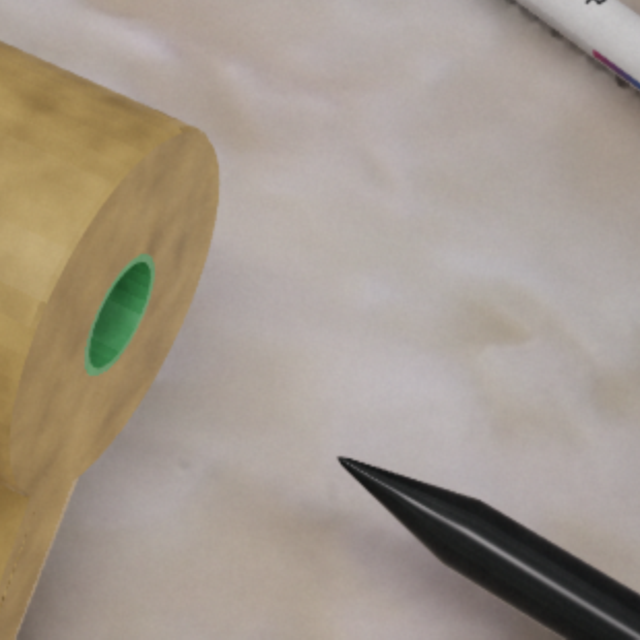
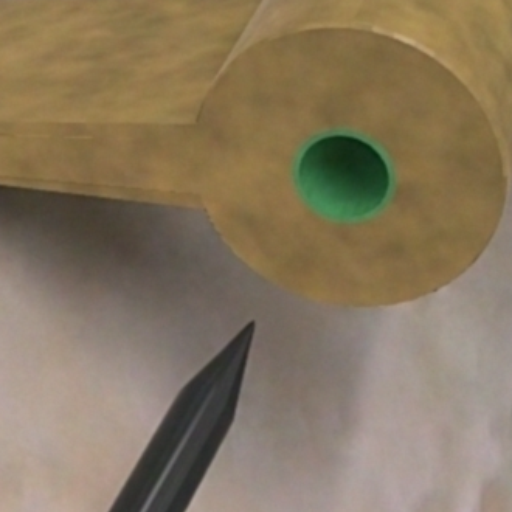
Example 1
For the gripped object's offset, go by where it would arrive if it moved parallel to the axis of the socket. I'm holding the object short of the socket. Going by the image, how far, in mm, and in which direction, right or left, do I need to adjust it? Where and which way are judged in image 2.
2.9 mm, right

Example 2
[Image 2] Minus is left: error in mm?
-2.9 mm

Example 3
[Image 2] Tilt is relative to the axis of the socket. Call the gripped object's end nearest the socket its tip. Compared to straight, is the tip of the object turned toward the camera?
Yes

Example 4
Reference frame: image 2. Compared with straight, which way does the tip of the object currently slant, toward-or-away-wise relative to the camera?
Toward the camera

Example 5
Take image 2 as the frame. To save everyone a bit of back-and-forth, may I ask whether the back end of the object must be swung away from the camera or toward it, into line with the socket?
Toward

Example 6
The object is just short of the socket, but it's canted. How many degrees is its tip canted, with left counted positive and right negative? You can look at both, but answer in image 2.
-3°

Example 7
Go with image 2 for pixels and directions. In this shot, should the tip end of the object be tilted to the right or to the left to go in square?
It should be tilted to the left.

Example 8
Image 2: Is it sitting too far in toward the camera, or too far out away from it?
Too far out away from it

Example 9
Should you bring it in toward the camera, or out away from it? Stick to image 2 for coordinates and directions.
In toward the camera
